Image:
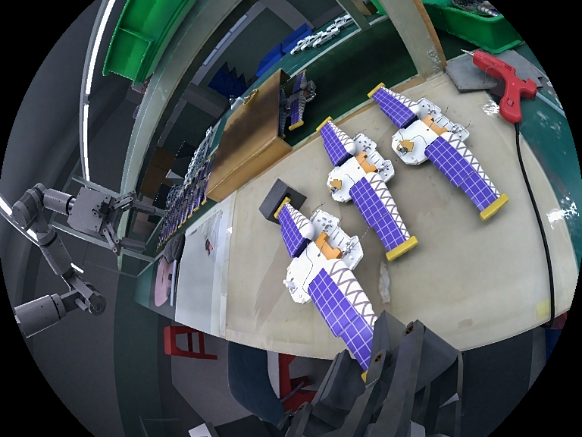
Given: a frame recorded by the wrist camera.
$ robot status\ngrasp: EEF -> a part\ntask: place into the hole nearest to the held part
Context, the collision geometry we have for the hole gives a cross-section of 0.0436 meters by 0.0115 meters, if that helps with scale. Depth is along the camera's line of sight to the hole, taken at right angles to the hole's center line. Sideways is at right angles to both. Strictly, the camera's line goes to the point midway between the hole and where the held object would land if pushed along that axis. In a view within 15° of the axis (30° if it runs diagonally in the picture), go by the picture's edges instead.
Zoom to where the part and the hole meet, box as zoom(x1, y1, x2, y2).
zoom(240, 160, 340, 260)
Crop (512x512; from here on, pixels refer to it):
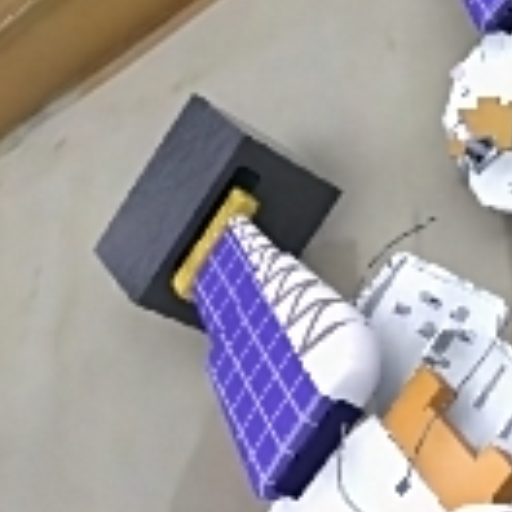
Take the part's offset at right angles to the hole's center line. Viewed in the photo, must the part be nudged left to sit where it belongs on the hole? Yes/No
No
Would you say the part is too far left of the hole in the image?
Yes
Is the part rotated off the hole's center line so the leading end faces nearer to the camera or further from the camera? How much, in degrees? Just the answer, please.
13° further
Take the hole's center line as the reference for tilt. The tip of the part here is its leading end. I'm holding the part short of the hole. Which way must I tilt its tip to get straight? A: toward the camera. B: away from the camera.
A
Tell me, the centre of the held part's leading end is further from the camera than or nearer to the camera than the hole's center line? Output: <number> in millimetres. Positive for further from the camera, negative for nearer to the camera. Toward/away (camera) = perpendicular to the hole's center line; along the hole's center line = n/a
+2
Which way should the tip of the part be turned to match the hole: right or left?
Left
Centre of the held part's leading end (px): (211,239)
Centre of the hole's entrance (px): (216,222)
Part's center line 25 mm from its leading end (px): (230,268)
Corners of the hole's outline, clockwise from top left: (239,163), (263,176), (194,280), (170,269)
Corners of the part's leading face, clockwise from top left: (233,185), (252,196), (189,291), (170,282)
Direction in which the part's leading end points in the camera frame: [-0.29, -0.43, 0.86]
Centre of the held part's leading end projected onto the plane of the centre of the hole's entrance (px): (208,237)
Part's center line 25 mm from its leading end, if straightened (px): (244,273)
